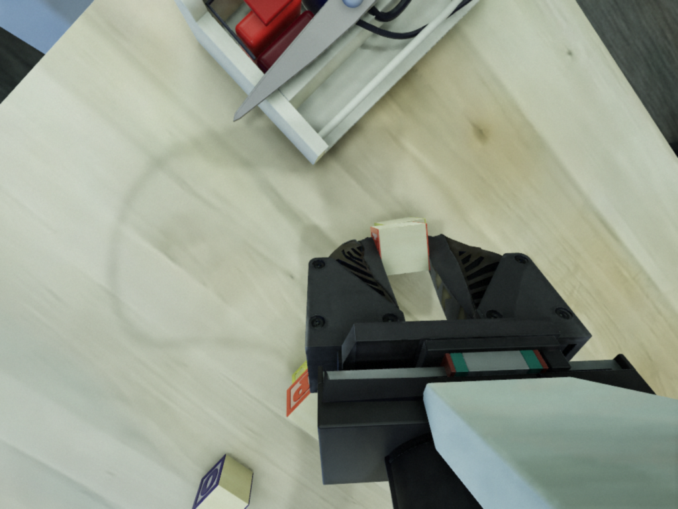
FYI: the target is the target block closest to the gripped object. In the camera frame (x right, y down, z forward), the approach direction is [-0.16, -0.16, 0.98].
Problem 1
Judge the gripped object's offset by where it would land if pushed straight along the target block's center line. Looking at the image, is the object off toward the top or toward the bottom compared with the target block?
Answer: It's off toward the bottom of the image.
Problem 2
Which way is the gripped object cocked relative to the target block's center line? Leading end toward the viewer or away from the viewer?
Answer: Away
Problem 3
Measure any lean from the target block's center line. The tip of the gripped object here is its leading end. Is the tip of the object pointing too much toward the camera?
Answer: No
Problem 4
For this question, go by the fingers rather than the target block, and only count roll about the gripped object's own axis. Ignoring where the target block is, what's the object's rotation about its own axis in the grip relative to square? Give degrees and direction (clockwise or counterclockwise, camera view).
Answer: 6° counterclockwise
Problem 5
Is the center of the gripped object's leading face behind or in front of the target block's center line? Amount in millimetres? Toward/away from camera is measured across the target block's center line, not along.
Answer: In front, 10 mm
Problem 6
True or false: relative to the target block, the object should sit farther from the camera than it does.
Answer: True
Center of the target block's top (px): [407, 241]
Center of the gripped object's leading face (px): [393, 244]
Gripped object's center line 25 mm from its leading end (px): [402, 249]
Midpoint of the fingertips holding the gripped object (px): [397, 234]
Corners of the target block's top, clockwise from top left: [384, 225], [425, 218], [429, 258], [389, 265]
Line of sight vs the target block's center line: 23 degrees
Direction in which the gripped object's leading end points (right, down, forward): [-0.05, -0.14, 0.99]
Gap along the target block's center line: 3 mm
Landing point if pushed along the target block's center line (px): [392, 244]
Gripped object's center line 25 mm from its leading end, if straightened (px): [406, 249]
